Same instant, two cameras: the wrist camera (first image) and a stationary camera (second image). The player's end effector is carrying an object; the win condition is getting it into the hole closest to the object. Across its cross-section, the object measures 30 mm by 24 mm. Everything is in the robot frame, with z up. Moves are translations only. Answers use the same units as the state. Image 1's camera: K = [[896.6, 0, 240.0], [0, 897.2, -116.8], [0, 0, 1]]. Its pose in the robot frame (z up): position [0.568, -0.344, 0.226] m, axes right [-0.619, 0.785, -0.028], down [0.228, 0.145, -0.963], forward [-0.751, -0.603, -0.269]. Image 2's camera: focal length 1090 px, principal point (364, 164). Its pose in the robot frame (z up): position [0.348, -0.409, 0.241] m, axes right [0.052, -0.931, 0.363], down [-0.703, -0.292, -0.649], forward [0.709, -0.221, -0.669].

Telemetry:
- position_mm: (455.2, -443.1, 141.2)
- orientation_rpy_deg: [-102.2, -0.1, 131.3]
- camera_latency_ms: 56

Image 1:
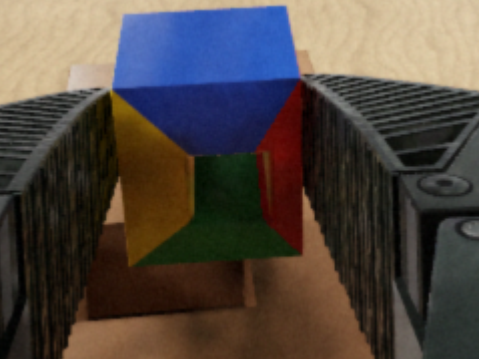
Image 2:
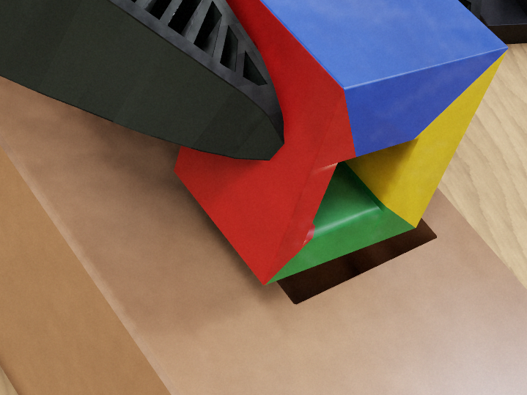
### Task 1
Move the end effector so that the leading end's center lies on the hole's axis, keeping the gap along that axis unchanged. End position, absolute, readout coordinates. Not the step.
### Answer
(463.1, -449.5, 141.2)
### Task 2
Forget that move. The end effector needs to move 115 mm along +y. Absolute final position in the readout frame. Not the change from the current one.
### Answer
(455.2, -328.1, 141.2)
